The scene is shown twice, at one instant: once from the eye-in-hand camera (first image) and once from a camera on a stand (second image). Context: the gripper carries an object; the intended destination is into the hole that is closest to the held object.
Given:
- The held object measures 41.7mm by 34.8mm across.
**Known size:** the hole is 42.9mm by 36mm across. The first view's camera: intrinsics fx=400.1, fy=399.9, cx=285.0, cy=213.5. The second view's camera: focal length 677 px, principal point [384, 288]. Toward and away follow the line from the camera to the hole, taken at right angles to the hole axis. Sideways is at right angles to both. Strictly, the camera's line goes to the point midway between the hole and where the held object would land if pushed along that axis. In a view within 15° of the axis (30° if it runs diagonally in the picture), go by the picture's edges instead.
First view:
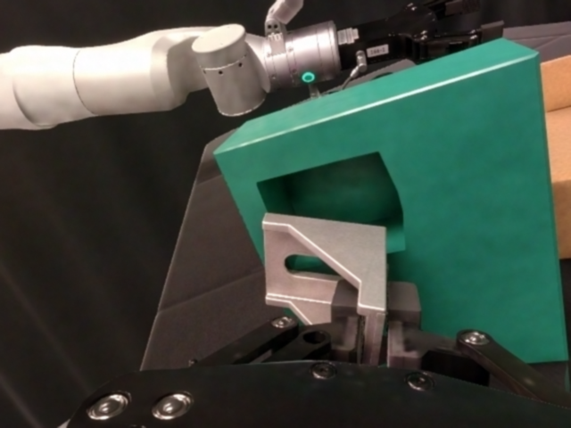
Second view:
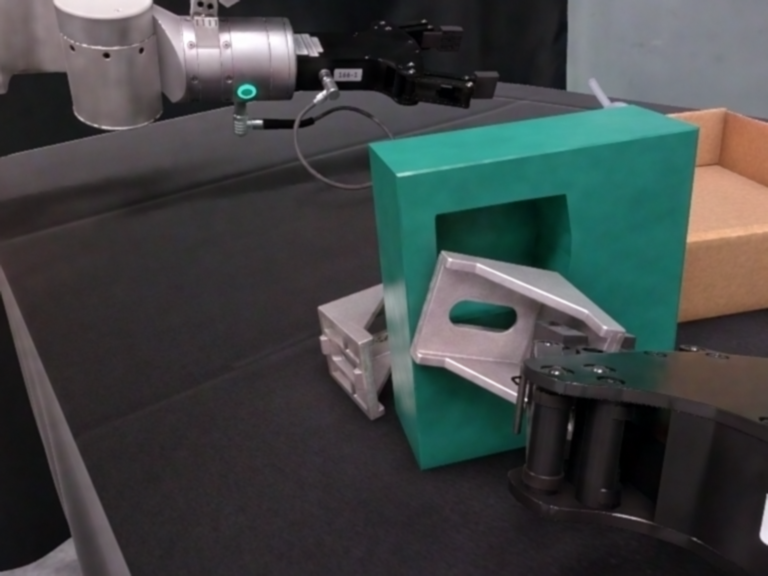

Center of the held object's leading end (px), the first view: [325, 258]
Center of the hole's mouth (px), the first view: [333, 215]
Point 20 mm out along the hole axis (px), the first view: [325, 249]
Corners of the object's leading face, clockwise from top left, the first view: [274, 243], [379, 255], [376, 274], [275, 261]
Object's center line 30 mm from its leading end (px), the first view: [310, 319]
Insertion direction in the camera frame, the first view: [0.22, -0.47, 0.85]
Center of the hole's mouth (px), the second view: [505, 259]
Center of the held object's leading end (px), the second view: [483, 308]
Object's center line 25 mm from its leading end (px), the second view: [514, 349]
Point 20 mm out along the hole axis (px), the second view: [533, 286]
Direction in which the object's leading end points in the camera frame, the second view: [-0.22, -0.42, 0.88]
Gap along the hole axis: 0.5 mm
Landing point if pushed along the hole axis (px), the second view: [482, 308]
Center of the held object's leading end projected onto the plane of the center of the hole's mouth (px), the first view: [325, 257]

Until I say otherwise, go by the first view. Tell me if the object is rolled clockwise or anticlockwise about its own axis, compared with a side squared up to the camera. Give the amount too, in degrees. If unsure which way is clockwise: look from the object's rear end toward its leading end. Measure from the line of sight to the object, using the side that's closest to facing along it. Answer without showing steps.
Anticlockwise, 9°

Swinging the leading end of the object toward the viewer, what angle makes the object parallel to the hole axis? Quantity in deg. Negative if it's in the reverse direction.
0

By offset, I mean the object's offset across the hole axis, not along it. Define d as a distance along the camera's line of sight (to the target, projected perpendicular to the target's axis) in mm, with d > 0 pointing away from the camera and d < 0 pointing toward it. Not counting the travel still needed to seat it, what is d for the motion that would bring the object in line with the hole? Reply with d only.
-17.1

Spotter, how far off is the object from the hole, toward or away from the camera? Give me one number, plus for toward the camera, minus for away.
-17.1 mm

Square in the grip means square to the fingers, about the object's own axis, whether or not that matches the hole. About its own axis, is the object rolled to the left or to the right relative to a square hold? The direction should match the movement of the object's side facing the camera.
Right

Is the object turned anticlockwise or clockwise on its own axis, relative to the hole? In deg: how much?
Clockwise, 20°

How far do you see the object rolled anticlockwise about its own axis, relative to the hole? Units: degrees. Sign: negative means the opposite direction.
-20

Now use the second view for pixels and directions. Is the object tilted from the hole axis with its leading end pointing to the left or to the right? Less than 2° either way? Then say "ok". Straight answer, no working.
ok
